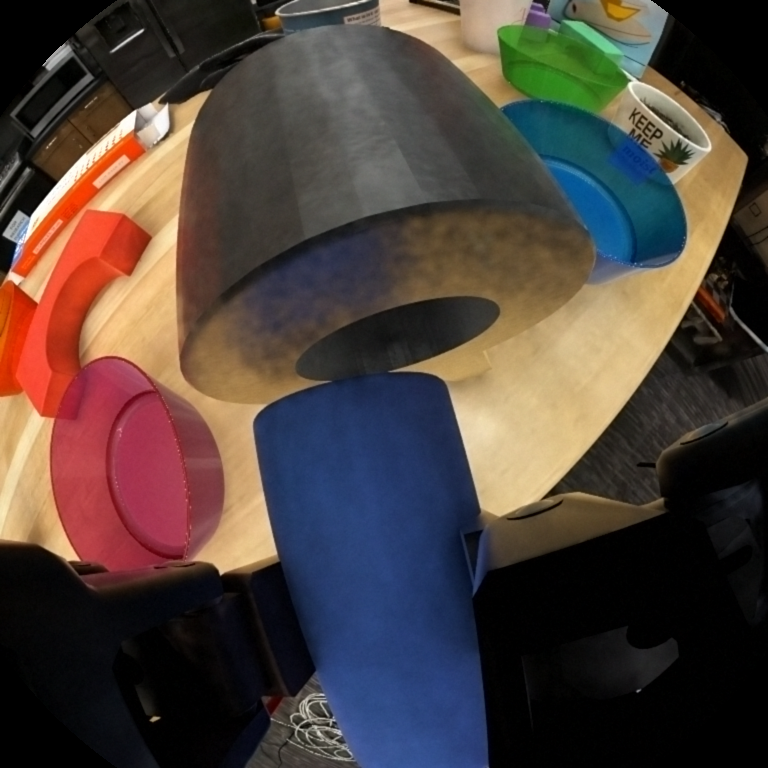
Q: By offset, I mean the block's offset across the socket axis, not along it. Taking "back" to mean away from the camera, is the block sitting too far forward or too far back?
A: too far back
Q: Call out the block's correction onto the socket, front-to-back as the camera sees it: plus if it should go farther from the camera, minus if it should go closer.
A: -3.9 mm
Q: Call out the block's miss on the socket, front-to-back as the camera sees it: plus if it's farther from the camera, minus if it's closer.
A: +3.9 mm
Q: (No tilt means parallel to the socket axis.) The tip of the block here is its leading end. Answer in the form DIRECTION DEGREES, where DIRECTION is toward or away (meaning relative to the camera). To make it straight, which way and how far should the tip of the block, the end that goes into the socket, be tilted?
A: toward 7
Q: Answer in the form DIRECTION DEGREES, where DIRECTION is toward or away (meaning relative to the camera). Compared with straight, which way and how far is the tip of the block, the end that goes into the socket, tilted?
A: away 7
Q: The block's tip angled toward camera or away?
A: away
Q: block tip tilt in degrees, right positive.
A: 2
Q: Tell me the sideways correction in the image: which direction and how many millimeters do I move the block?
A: Right, 12.3 mm
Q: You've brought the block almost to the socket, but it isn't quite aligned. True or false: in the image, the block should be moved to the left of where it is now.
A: False
